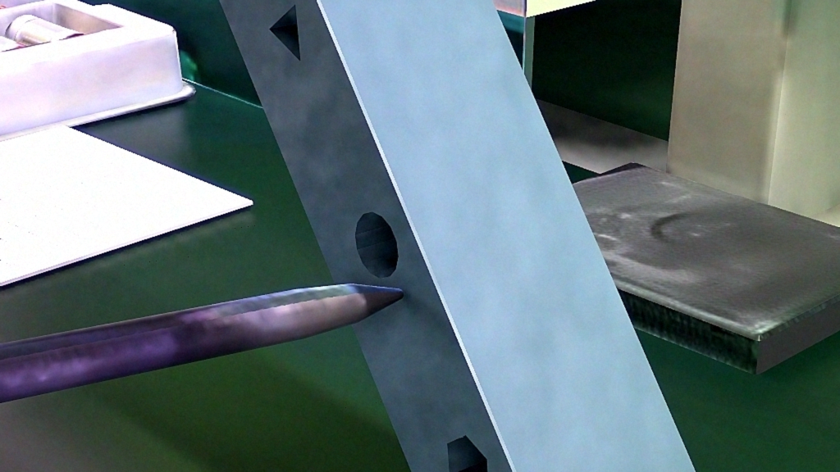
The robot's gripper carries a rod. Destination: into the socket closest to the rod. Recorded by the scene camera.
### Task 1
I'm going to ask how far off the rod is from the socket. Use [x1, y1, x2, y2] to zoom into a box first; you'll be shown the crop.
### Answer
[180, 180, 470, 470]
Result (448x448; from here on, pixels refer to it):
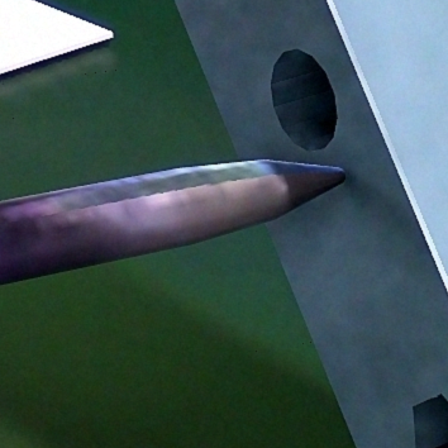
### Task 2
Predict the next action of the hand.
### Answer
Tilt the rod's back end 5° down in the image and 9° farther from the camera, pivoting on its leading end. Shift the rod 9.6 mm up in the image and 3.1 mm farther from the camera. Then guide it straight in.
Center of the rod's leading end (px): (339, 175)
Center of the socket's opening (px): (303, 100)
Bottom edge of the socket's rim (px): (319, 151)
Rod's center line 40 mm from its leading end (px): (73, 228)
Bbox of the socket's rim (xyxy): [271, 49, 336, 151]
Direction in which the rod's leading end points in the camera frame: [0.69, -0.12, 0.71]
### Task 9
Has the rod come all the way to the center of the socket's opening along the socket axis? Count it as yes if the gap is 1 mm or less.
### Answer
Yes
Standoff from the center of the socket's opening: 0.5 mm
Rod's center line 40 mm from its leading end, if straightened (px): (49, 268)
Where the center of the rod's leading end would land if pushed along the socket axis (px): (342, 174)
